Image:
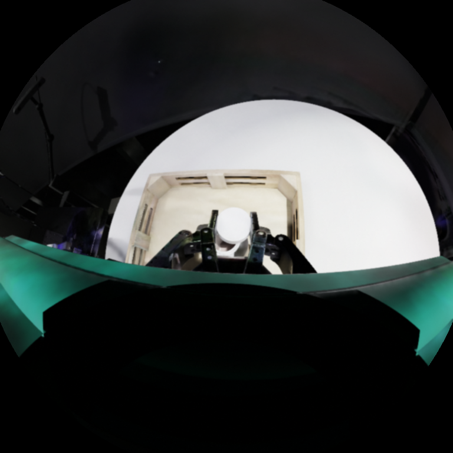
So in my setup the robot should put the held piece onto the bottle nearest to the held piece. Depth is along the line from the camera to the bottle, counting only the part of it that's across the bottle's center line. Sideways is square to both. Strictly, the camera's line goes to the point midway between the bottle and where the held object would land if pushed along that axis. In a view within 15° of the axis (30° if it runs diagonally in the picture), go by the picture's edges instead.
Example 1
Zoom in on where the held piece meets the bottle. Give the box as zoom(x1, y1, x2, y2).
zoom(190, 190, 290, 290)
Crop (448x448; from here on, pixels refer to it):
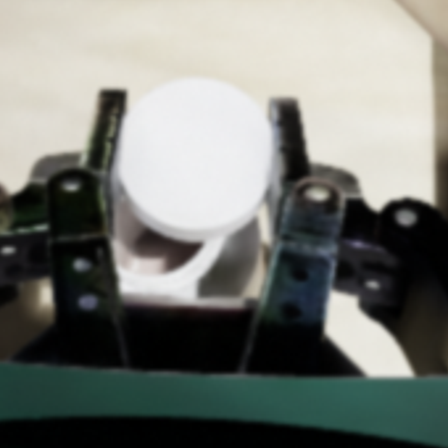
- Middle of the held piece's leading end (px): (195, 165)
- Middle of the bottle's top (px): (152, 217)
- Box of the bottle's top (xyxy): [89, 155, 217, 282]
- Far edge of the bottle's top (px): (125, 163)
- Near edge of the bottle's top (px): (181, 275)
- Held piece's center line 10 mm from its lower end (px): (196, 152)
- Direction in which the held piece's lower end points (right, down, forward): [0.02, 0.32, 0.95]
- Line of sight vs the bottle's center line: 18°
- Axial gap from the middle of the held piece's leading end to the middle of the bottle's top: 10 mm
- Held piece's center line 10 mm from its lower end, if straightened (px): (190, 152)
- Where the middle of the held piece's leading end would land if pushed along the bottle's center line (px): (200, 176)
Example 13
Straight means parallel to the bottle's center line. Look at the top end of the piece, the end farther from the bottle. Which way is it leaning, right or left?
Right
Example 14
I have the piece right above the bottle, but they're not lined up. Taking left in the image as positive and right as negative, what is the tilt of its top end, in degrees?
-7°
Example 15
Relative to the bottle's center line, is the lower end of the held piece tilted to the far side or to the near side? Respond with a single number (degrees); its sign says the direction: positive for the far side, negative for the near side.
4
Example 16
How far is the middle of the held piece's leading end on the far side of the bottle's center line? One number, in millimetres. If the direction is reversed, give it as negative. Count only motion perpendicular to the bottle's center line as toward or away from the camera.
4
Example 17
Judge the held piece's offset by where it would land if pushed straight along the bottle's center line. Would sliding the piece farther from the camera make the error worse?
Yes
